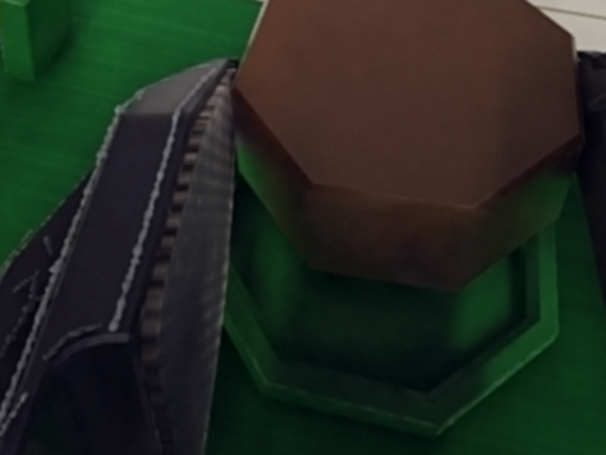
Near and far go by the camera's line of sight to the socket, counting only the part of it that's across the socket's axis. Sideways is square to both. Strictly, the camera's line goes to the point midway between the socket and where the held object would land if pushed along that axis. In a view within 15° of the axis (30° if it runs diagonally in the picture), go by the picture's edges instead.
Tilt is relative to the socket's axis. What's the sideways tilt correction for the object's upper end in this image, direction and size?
Right, 10.2°
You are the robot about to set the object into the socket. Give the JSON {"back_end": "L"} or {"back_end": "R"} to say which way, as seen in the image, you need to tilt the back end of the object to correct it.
{"back_end": "R"}
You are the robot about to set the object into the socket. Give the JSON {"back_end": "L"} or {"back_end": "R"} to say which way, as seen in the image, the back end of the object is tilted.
{"back_end": "L"}
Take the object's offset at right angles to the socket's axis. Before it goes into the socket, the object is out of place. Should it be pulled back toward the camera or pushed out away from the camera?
Pulled back
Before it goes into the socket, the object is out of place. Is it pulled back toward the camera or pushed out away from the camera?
Pushed out
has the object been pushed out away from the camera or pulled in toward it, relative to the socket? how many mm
pushed out away from the camera, 5.4 mm
